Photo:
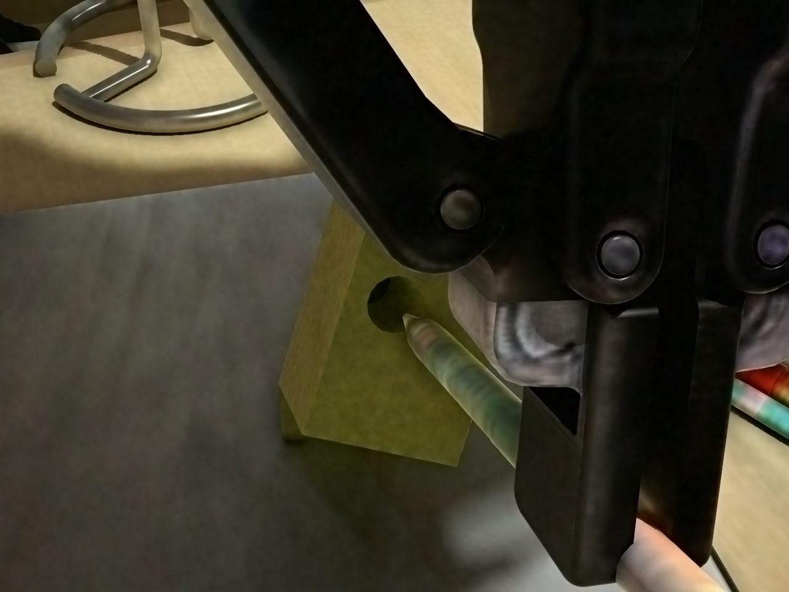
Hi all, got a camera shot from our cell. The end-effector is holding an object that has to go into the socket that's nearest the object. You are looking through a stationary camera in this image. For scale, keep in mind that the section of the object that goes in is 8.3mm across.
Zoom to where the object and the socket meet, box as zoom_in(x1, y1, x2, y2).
zoom_in(320, 230, 480, 390)
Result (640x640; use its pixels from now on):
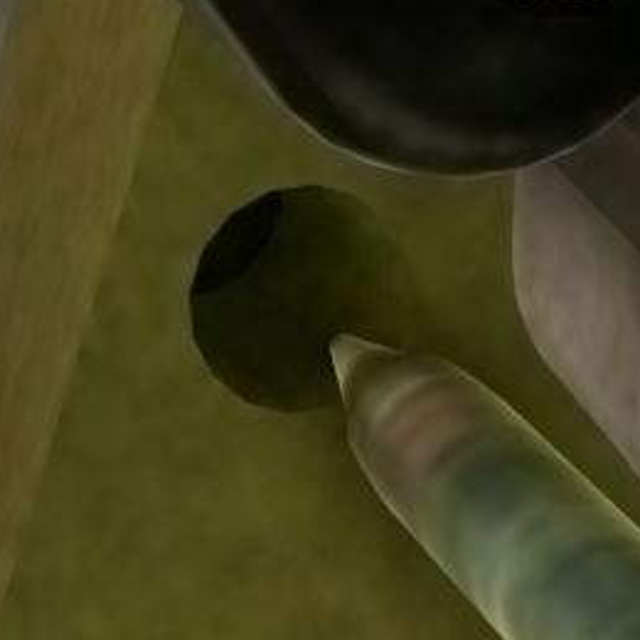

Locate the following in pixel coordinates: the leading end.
x=340, y=345

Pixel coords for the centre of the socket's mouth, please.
x=302, y=299

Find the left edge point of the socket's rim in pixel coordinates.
x=188, y=306

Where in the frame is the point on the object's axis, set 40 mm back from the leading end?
x=562, y=575

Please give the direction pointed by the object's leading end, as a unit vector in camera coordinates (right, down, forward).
[-0.26, -0.26, 0.93]

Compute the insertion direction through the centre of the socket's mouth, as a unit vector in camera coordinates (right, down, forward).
[-0.26, -0.21, 0.94]

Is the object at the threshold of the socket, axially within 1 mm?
yes

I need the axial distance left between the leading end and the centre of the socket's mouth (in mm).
0.1 mm

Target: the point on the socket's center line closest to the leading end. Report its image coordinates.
x=302, y=299

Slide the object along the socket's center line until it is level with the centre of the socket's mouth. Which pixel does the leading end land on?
x=340, y=344

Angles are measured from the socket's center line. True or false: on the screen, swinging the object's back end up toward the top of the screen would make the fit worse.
False

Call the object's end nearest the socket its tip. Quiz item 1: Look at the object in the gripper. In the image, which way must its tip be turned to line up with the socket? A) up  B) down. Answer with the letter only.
B

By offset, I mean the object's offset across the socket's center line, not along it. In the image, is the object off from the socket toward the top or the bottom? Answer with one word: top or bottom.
bottom
